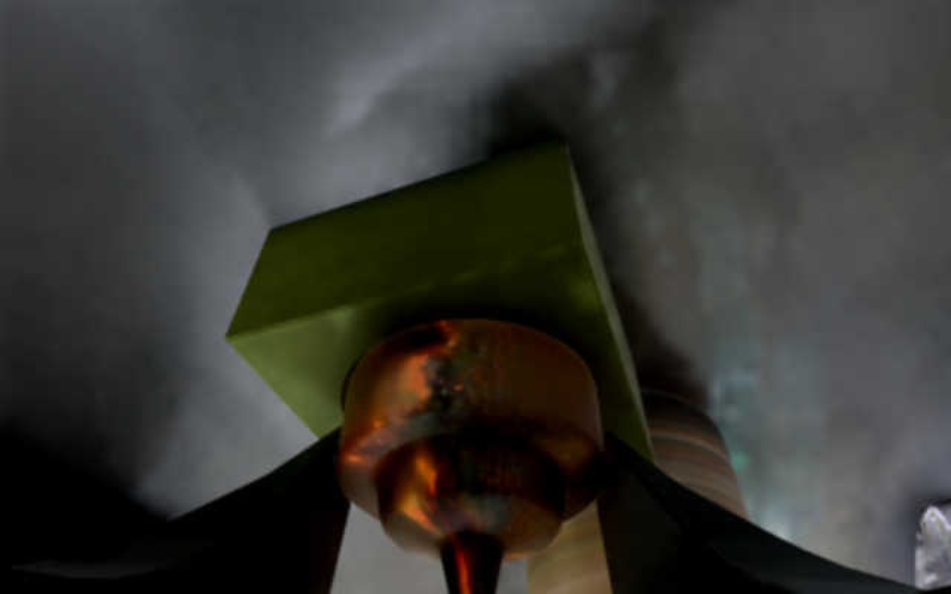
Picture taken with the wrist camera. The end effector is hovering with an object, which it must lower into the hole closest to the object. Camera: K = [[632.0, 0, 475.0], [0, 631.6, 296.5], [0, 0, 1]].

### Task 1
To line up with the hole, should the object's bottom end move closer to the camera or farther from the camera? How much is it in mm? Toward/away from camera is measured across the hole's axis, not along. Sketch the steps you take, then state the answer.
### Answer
Leading end at (472, 401), hole at (461, 409)
Gap along the axis ≈ 2.9 mm
Pushed straight in, it lands at (472, 391)
Its miss has a component of 18.4 px closer to the camera
Scale that way ≈ 2.58 px/mm
Offset = 18.4 / 2.58 = 7.1 mm
=> 7.1 mm farther
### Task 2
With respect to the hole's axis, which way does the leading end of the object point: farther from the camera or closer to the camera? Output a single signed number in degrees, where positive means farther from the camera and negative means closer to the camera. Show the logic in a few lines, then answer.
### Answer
If it were straight, the object would be seen about 52° from end-on
It's seen about 54° from end-on
Its back end leans 54 - 52 = 2° farther from the camera, so its leading end points closer to the camera
=> -2
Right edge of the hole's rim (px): (581, 412)
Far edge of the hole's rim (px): (459, 474)
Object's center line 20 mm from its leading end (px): (471, 479)
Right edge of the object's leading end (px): (594, 404)
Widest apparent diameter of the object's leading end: 248 px
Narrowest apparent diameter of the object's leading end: 147 px
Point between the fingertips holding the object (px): (473, 422)
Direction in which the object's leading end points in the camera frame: [0.01, -0.71, 0.71]
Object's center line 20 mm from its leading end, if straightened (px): (470, 477)
